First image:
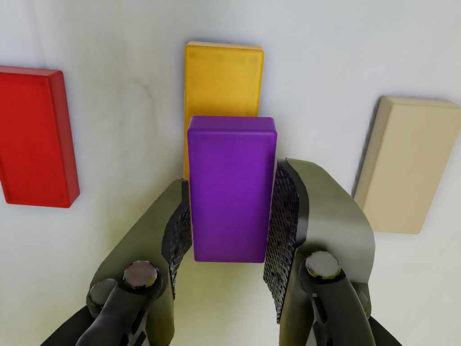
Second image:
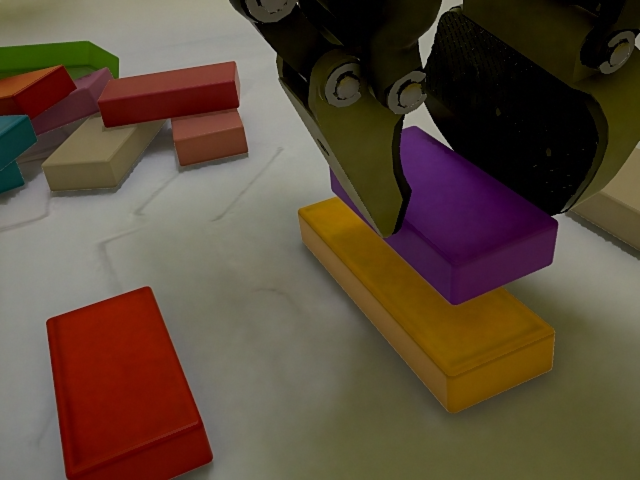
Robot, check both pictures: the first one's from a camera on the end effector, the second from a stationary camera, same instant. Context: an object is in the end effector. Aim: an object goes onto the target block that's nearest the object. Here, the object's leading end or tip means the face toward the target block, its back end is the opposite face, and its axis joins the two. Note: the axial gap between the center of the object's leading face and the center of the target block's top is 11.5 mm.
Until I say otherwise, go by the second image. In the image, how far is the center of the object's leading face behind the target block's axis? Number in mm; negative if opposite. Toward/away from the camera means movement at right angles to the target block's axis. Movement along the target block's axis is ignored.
-1.7
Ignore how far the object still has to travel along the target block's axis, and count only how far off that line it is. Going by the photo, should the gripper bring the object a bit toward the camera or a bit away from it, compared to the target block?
A bit away from the camera, 1.7 mm.
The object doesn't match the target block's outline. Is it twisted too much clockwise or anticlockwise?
anticlockwise
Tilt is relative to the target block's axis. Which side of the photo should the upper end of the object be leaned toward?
The left.
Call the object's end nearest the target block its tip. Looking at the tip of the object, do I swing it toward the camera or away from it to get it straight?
Toward
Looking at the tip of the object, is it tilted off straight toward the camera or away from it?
Away
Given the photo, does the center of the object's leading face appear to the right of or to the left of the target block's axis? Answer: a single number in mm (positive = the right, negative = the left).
7.6
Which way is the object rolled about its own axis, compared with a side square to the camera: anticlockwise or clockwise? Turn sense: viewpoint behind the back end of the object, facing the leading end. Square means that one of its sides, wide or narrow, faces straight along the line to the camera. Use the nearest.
Anticlockwise
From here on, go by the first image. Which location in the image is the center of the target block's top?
(218, 160)
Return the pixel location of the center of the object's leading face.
(231, 185)
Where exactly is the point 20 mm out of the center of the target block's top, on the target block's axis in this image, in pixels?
(215, 183)
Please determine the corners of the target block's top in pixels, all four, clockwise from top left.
(183, 44), (265, 50), (244, 248), (182, 243)
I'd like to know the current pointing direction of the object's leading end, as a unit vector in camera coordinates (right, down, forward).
[0.02, -0.53, 0.85]
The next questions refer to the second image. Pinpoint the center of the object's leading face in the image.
(431, 224)
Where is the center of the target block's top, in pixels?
(404, 258)
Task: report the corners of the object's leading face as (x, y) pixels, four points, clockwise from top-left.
(329, 190), (415, 161), (555, 265), (453, 309)
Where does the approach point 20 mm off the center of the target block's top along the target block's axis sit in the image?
(400, 195)
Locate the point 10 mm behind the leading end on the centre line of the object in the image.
(432, 192)
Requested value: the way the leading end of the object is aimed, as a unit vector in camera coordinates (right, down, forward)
[0.08, 0.80, 0.59]
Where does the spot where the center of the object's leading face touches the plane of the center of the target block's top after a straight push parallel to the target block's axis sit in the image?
(433, 260)
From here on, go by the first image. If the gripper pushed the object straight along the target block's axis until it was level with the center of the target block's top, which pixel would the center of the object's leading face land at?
(231, 172)
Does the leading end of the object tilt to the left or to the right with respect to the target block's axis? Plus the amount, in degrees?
Left, 1°
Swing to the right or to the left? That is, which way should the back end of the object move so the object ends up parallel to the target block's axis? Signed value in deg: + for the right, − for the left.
-1
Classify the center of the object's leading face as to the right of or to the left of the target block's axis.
Right
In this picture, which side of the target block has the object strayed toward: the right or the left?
It has strayed toward the right.
